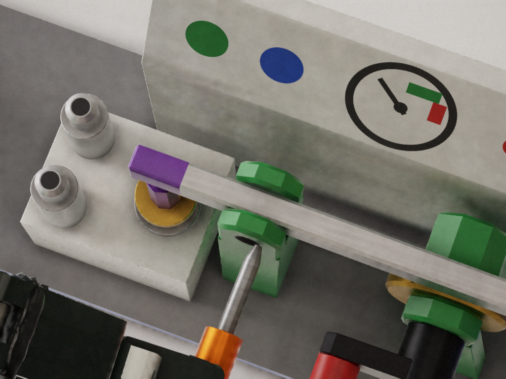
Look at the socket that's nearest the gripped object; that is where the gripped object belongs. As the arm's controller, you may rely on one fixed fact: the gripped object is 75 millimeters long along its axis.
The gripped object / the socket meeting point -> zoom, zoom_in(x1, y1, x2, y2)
zoom_in(220, 200, 340, 320)
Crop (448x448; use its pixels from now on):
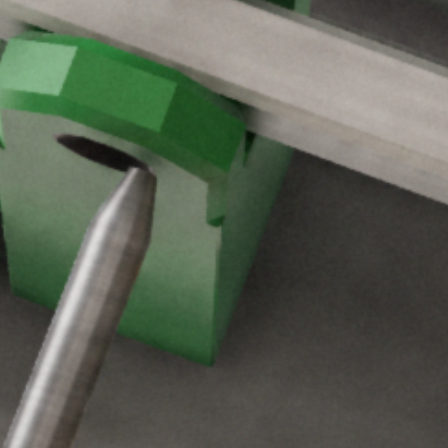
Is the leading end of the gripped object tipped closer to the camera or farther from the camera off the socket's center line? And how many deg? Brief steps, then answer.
If it were straight, the gripped object would be seen about 79° from end-on
It's seen about 81° from end-on
Its rear end leans 81 - 79 = 2° farther from the camera, so its leading end points closer to the camera
Answer: 2° closer
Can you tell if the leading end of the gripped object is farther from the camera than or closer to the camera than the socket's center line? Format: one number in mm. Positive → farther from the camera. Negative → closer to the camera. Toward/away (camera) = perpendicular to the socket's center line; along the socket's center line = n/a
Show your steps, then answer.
Leading end at [143, 172], socket at [104, 154]
Gap along the axis ≈ 1.2 mm
Pushed straight in, it lands at [148, 161]
Its miss has a component of 9.7 px closer to the camera
Scale that way ≈ 1.97 px/mm
Offset = 9.7 / 1.97 = 4.9 mm
Answer: -4.9
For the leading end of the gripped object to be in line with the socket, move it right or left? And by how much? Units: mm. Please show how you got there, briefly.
Leading end at [143, 172], socket at [104, 154]
Gap along the axis ≈ 1.2 mm
Pushed straight in, it lands at [148, 161]
Its miss has a component of 43.0 px right
Scale that way ≈ 10.52 px/mm
Offset = 43.0 / 10.52 = 4.1 mm
Answer: 4.1 mm left
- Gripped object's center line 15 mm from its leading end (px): [86, 319]
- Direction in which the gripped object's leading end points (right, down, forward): [0.36, -0.91, 0.20]
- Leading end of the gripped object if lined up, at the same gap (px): [99, 166]
